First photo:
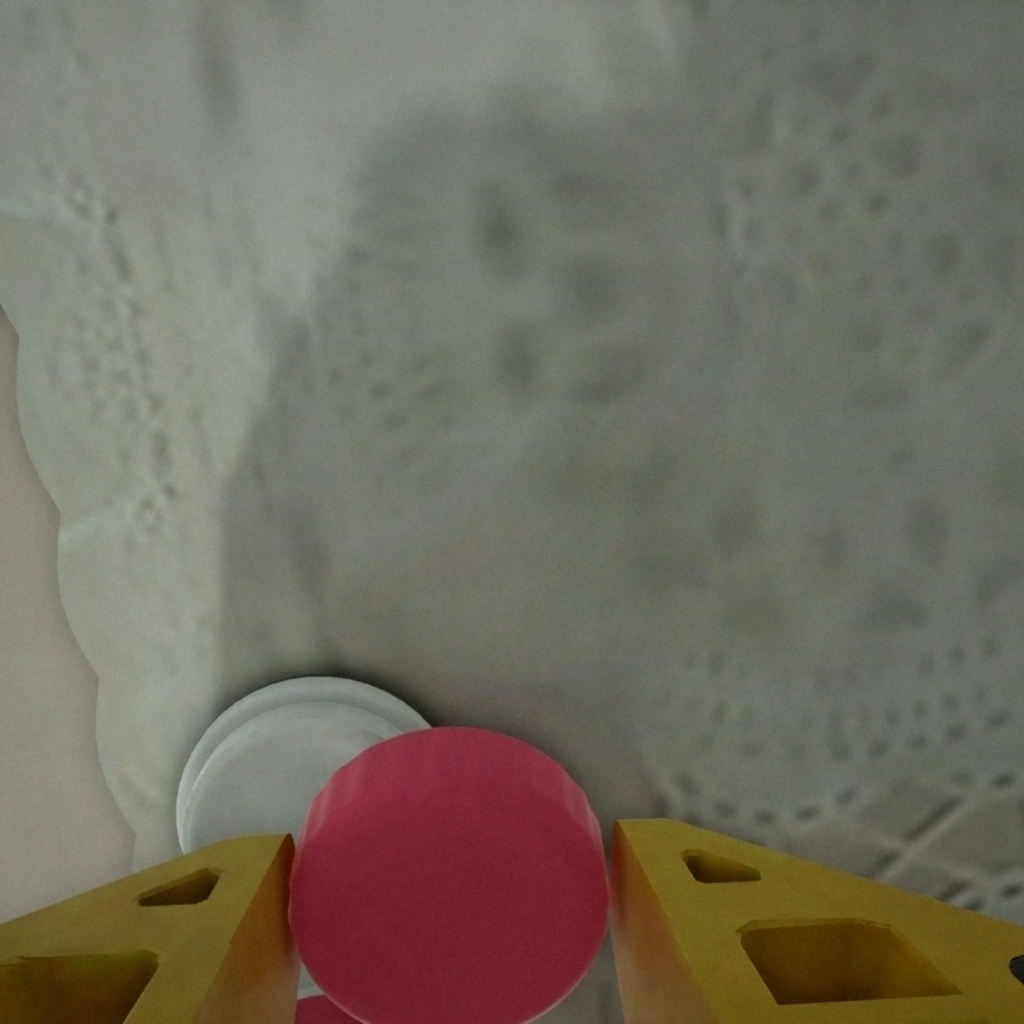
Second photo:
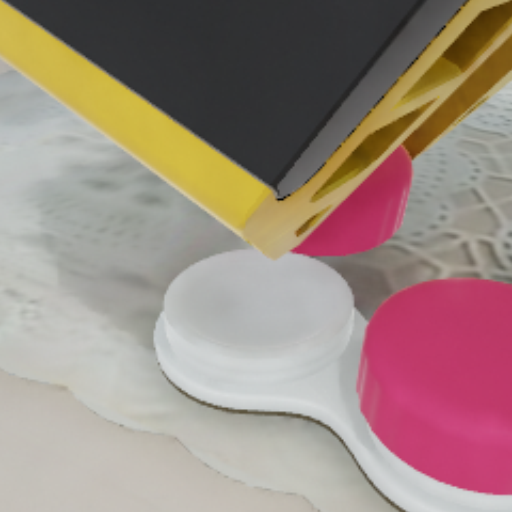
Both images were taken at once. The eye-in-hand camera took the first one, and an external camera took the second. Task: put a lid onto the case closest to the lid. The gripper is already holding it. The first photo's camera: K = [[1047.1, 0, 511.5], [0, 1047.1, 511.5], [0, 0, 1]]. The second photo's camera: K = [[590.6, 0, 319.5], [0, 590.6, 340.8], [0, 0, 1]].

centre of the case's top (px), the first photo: [312, 842]
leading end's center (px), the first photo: [450, 859]
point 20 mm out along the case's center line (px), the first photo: [282, 960]
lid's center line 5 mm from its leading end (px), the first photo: [450, 894]
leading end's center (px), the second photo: [307, 198]
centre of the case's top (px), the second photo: [259, 295]
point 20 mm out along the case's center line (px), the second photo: [255, 155]
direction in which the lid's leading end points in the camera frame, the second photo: [-0.14, 0.71, 0.69]
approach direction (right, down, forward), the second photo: [-0.04, 0.77, 0.63]
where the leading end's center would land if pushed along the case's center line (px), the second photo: [306, 250]
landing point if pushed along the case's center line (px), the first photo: [450, 816]
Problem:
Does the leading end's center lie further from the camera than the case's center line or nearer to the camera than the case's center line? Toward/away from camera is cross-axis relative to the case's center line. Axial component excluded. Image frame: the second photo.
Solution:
further
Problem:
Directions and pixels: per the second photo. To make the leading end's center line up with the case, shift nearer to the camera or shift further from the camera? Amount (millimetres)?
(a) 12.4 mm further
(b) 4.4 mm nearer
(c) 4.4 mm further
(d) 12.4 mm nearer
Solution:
d
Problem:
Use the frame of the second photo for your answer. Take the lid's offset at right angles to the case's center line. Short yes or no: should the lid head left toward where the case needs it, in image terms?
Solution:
Yes
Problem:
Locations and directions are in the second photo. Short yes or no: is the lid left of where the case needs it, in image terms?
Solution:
No
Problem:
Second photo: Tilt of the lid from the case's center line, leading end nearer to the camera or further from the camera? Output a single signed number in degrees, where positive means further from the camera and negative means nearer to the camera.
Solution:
4.9
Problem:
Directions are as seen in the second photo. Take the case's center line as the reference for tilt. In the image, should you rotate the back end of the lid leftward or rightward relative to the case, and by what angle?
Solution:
Leftward, 5.4°
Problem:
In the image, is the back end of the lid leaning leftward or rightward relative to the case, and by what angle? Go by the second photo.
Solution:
Rightward, 5.4°
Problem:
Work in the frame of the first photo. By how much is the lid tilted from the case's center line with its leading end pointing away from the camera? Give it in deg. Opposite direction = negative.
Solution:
-7.3
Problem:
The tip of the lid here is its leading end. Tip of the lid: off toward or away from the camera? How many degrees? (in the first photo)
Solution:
Toward, 7.3°
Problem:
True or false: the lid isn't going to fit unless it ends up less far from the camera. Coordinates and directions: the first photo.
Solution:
False
